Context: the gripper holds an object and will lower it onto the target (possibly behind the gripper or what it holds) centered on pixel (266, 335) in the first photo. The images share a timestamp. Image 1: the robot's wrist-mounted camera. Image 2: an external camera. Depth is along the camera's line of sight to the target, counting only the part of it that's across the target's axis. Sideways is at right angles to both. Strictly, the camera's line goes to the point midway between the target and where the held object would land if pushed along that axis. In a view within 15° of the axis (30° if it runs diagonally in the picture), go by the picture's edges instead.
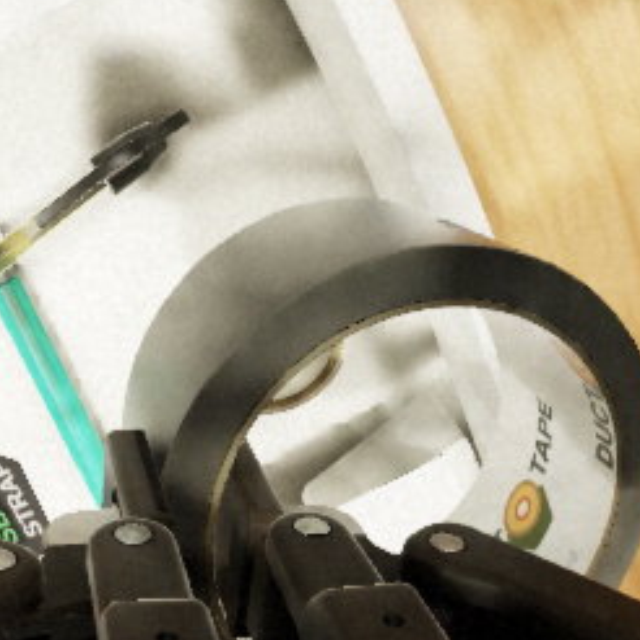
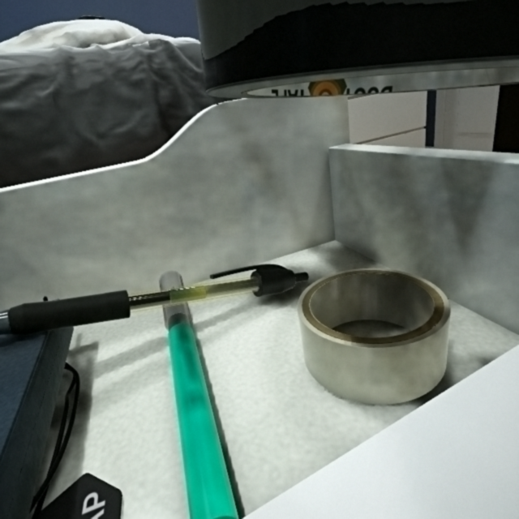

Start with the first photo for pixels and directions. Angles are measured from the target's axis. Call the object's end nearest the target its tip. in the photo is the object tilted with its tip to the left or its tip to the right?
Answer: left

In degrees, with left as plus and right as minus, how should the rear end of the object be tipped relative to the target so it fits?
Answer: +6°

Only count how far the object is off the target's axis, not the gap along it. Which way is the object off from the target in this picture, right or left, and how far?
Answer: Right, 8.4 mm

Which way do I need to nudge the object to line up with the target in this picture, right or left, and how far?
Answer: Left, 8.4 mm

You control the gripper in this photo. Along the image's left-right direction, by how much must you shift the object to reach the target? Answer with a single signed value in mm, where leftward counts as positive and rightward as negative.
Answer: +8.4 mm
